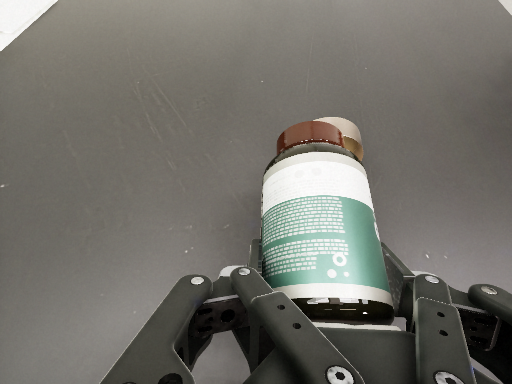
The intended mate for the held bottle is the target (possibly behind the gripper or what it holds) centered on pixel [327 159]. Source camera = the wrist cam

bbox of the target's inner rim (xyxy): [294, 135, 362, 179]
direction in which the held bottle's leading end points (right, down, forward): [0.04, -0.85, 0.52]
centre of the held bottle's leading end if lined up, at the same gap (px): (328, 167)
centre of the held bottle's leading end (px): (309, 145)
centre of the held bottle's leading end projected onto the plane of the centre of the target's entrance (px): (308, 136)
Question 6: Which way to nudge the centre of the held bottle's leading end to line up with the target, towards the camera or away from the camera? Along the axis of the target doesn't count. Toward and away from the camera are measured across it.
away
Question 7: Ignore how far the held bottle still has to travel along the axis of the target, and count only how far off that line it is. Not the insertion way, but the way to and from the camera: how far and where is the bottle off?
28 mm too close to the camera
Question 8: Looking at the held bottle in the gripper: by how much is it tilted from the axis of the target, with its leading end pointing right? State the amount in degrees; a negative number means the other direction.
1
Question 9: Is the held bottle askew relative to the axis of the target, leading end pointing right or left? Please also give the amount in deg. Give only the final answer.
right, 1 deg
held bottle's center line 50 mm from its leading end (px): (314, 209)
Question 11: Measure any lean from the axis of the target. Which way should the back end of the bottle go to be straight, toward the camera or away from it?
Toward the camera, by 3°.
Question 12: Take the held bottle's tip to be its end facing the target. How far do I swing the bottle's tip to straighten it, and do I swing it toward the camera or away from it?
3°, away from the camera
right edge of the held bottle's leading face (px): (343, 139)
